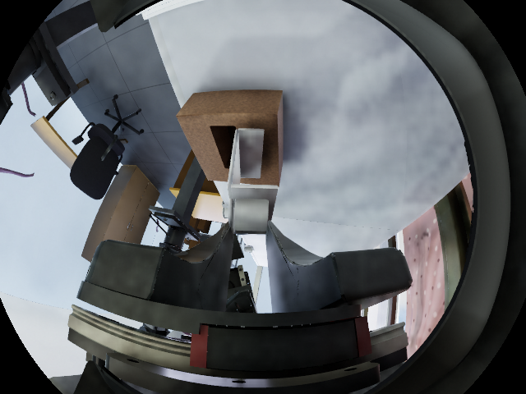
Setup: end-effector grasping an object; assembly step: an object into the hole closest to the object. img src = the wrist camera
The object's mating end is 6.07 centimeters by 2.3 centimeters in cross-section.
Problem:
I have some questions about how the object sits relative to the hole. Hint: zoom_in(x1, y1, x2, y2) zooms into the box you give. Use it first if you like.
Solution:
zoom_in(170, 90, 370, 290)
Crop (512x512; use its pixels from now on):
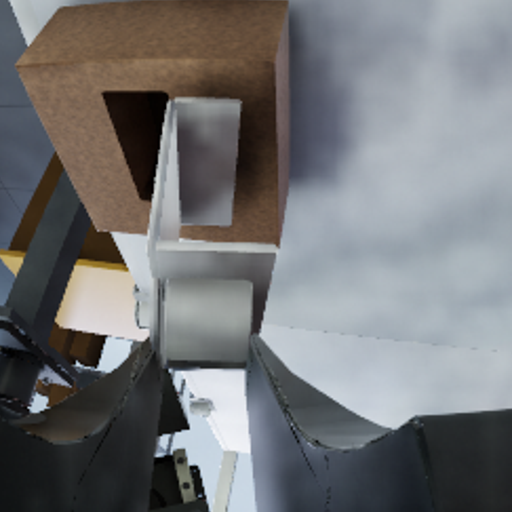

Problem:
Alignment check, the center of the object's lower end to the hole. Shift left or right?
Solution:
left

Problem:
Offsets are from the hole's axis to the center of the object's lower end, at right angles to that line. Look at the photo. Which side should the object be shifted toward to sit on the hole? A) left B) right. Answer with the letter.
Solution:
A

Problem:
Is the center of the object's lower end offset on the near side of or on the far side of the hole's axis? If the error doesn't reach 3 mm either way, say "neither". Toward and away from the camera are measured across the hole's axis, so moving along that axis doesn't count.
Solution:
near side

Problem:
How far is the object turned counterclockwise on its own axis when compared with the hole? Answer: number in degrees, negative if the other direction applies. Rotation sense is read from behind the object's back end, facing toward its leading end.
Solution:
-7

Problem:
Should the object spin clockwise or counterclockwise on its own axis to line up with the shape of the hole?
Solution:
counterclockwise

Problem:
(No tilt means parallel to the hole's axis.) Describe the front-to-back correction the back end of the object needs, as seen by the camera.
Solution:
Leaning away from the camera

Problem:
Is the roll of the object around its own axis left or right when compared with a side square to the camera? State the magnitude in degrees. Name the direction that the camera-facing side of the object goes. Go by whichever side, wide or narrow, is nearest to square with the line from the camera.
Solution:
2 degrees left
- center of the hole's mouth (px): [151, 153]
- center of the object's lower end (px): [203, 165]
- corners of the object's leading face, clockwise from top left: [167, 95], [241, 97], [231, 221], [174, 219]
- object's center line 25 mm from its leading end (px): [200, 219]
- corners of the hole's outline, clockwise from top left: [100, 91], [167, 91], [194, 205], [140, 200]
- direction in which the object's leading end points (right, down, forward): [-0.01, -0.83, 0.56]
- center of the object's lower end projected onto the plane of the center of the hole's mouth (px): [208, 149]
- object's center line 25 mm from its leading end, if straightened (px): [187, 222]
